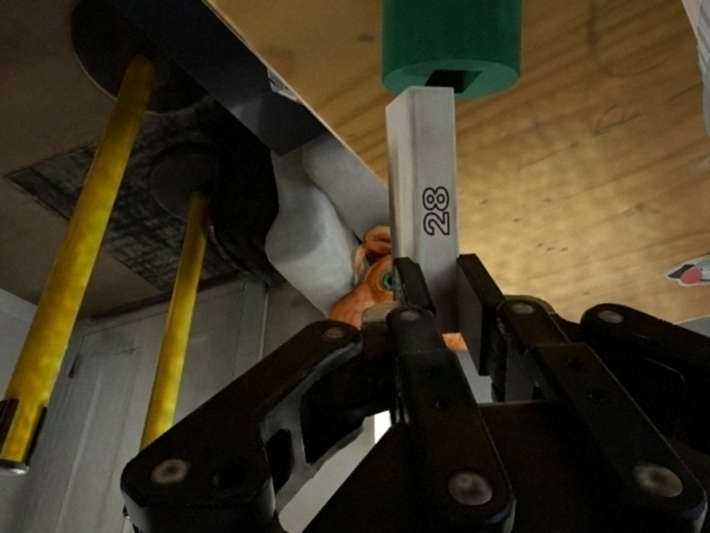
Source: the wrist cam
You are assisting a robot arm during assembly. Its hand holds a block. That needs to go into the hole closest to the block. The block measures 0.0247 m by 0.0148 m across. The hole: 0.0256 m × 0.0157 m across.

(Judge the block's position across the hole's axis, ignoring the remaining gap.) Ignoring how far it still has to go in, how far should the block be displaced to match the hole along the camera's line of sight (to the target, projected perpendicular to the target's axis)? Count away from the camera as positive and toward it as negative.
+14 mm
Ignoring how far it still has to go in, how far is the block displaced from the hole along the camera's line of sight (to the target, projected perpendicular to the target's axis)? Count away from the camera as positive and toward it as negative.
-14 mm
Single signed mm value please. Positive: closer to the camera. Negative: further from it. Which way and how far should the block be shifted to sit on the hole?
-14
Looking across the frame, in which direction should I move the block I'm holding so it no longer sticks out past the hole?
To the right.
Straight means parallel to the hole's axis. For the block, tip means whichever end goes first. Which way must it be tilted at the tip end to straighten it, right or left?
right
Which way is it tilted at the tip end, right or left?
left
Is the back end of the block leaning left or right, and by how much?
Right, 3°
